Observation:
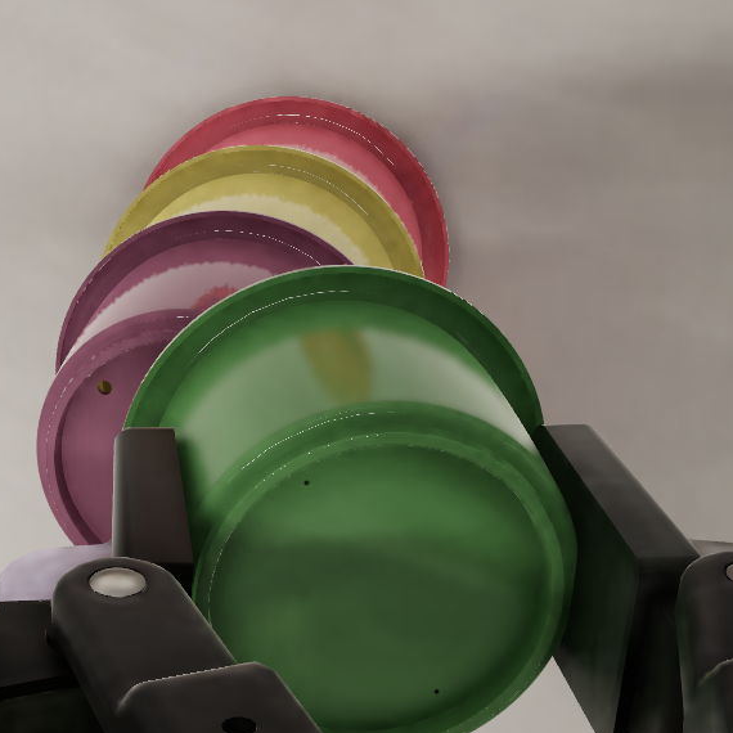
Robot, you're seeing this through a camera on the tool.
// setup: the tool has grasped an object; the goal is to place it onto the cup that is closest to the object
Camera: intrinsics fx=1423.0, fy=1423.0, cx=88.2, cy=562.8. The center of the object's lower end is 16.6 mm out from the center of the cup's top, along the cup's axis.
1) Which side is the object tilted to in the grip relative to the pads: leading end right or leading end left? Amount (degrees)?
0°
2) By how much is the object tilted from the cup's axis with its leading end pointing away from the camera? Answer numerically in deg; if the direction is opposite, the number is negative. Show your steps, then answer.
Leading end at (327, 471)
30 mm back along its center line: (368, 575)
If it were straight, that would be at (301, 575)
The difference has a component of 19.2 px toward the camera
At about 8.05 px/mm, that's 19.2 / 8.05 = 2.4 mm
Its rear end leans asin(2.4 / 30) = 5° that way, so its leading end points away from the camera
Final answer: 5
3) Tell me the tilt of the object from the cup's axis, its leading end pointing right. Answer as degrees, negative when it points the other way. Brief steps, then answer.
Leading end at (327, 471)
30 mm back along its center line: (368, 575)
If it were straight, that would be at (301, 575)
The difference has a component of 62.6 px right
At about 9.1 px/mm, that's 62.6 / 9.1 = 6.9 mm
Its rear end leans asin(6.9 / 30) = 13° that way, so its leading end points left
Final answer: -13
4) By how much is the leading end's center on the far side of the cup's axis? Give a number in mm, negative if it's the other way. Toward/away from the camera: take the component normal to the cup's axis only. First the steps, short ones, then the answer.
Leading end at (327, 471), cup at (185, 472)
Gap along the axis ≈ 16.6 mm
Pushed straight on, it lands at (339, 425)
Its miss has a component of 95.8 px toward the camera
Scale that way ≈ 6.48 px/mm
Offset = 95.8 / 6.48 = 14.8 mm
Final answer: -14.8
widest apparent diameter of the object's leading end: 430 px
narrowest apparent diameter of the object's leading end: 385 px
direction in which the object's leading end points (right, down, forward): [0.00, -0.44, 0.90]
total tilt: 14°
